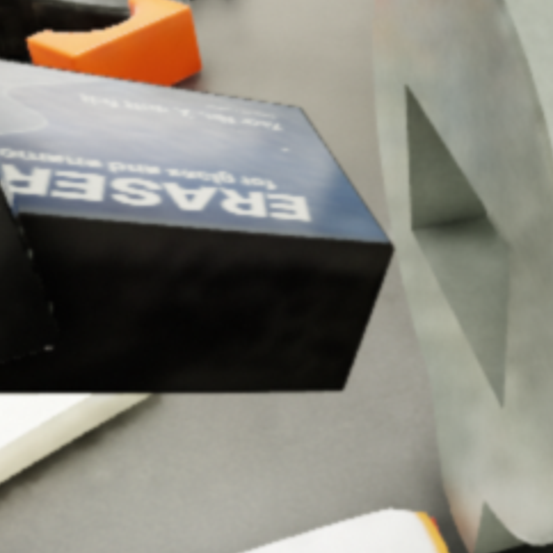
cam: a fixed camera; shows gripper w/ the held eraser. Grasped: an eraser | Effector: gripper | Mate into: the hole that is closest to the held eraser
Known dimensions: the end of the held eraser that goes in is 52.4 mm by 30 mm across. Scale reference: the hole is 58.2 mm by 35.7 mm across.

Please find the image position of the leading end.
(322, 239)
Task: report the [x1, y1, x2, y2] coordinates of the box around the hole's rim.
[404, 79, 510, 412]
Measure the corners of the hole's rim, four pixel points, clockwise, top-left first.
(404, 79), (510, 247), (504, 412), (411, 230)
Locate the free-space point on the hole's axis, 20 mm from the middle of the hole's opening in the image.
(344, 257)
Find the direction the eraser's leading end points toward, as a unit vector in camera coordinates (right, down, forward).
[0.83, 0.04, 0.55]
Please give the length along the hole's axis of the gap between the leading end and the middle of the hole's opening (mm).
22.6 mm
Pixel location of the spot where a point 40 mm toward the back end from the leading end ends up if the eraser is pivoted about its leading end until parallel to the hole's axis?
(91, 283)
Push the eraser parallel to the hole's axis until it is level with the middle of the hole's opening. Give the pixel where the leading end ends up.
(440, 217)
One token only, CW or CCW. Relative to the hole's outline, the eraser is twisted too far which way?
CCW
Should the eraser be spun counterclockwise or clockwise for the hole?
Clockwise
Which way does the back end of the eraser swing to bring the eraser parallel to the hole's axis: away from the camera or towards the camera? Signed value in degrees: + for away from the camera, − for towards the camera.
+17.3
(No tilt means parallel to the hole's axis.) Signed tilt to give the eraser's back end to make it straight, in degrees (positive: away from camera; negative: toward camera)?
+17.3°
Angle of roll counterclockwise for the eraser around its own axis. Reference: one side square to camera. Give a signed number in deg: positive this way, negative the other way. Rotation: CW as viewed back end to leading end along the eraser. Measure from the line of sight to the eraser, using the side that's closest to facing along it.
-30.0
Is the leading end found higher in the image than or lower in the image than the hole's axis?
higher
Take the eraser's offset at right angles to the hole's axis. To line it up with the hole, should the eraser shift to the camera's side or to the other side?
the camera's side
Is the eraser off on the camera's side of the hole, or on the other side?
the other side
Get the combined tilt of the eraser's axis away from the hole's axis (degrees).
22.4°
